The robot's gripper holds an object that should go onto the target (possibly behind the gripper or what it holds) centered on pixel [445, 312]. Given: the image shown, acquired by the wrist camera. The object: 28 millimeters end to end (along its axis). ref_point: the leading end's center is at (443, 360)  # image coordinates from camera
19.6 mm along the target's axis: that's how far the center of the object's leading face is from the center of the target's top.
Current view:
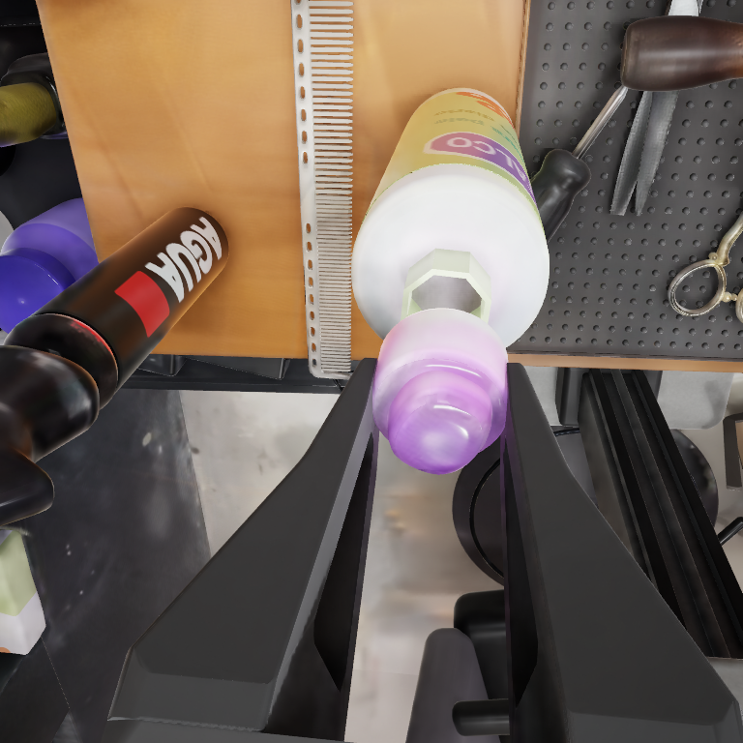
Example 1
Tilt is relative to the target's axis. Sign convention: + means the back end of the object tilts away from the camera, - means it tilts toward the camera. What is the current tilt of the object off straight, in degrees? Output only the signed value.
+6.3
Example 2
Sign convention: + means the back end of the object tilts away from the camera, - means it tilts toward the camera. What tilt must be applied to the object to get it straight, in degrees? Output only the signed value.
-6.3
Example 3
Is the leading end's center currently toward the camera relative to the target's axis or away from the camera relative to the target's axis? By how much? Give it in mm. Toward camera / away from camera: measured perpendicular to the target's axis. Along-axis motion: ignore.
2.6 mm away
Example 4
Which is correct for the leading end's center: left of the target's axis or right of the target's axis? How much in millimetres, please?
0.4 mm right
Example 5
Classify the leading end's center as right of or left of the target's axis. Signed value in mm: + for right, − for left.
+0.4
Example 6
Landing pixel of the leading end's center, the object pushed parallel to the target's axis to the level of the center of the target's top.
(446, 322)
